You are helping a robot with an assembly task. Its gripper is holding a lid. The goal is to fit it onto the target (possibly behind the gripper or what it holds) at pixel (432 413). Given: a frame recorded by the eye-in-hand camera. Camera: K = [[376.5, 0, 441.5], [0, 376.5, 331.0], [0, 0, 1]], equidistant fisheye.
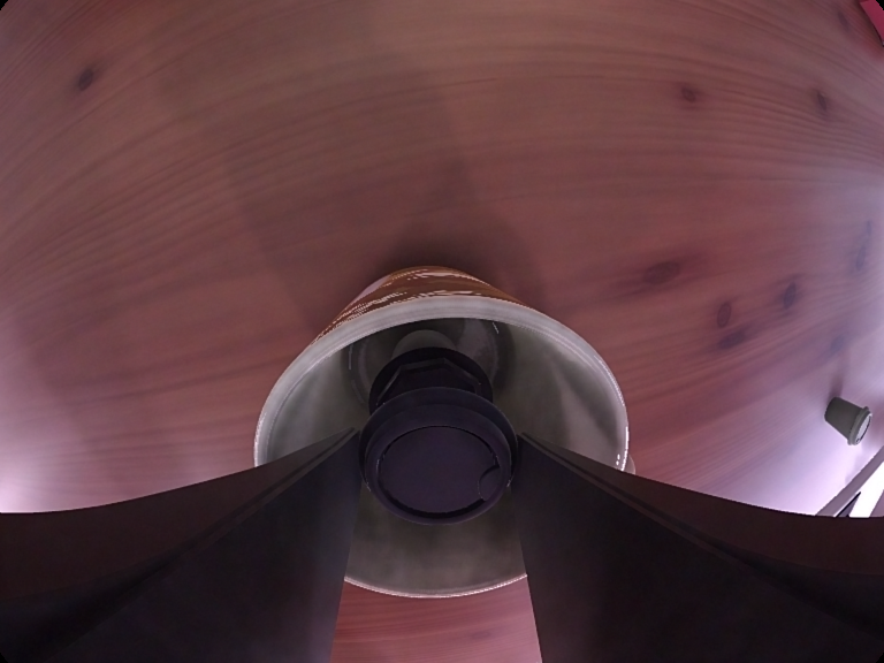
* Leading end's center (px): (437, 457)
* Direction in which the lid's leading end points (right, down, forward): [-0.03, -0.31, 0.95]
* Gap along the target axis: 20.8 mm
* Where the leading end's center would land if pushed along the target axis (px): (431, 411)
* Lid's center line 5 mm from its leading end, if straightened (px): (439, 471)
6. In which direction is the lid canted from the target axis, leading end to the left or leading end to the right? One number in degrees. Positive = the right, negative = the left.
4
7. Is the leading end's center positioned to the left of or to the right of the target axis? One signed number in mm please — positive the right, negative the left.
-0.1
